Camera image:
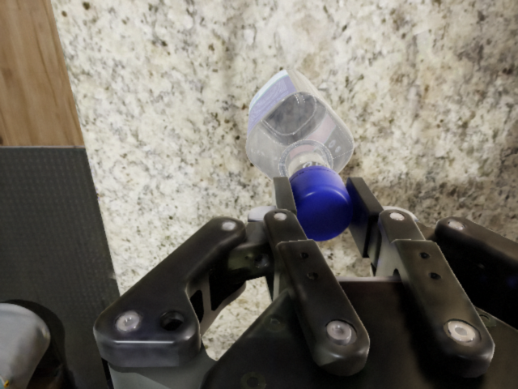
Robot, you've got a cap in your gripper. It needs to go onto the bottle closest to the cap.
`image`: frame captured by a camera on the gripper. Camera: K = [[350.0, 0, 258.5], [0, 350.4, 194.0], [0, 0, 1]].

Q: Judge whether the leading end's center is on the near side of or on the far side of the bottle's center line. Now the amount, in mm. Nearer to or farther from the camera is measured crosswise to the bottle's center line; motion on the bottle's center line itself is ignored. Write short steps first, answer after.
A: Leading end at x=313, y=193, bottle at x=310, y=180
Gap along the axis ≈ 18.9 mm
Pushed straight on, it lands at x=308, y=177
Its miss has a component of 2.8 px to the near side
Scale that way ≈ 1.65 px/mm
Offset = 2.8 / 1.65 = 1.7 mm
So: near side, 1.7 mm
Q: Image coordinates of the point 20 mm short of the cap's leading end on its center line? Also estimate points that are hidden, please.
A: x=320, y=214
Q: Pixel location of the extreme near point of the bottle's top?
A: x=303, y=159
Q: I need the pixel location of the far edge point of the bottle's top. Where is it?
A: x=316, y=199
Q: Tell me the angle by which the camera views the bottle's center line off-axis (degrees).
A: 26°
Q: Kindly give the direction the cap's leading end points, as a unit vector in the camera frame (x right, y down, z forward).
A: [-0.01, -0.49, 0.87]
